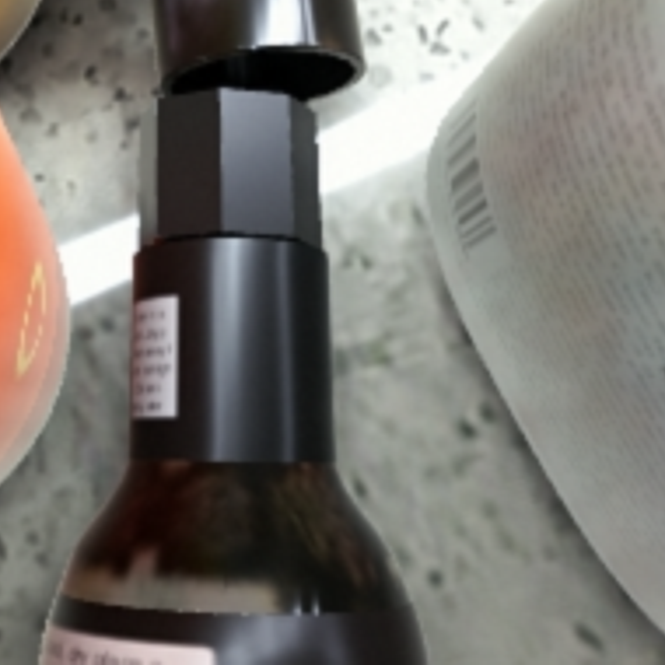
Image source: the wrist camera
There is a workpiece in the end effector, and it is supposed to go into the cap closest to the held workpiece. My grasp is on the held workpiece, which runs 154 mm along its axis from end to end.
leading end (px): (226, 115)
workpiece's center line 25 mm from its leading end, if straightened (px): (243, 273)
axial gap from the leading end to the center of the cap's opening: 5 mm
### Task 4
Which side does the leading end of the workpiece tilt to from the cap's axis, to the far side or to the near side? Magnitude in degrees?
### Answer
2 degrees to the far side
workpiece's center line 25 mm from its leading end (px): (229, 273)
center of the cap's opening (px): (261, 80)
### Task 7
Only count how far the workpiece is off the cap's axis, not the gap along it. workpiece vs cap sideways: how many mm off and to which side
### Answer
6 mm, left
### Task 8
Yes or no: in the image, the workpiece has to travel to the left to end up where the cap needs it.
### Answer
No
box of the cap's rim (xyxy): [169, 50, 354, 107]
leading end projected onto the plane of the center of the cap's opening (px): (223, 87)
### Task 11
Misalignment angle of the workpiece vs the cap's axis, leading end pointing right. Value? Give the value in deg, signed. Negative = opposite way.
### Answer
5
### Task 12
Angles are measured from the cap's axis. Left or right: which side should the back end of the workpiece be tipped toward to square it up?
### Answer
Right
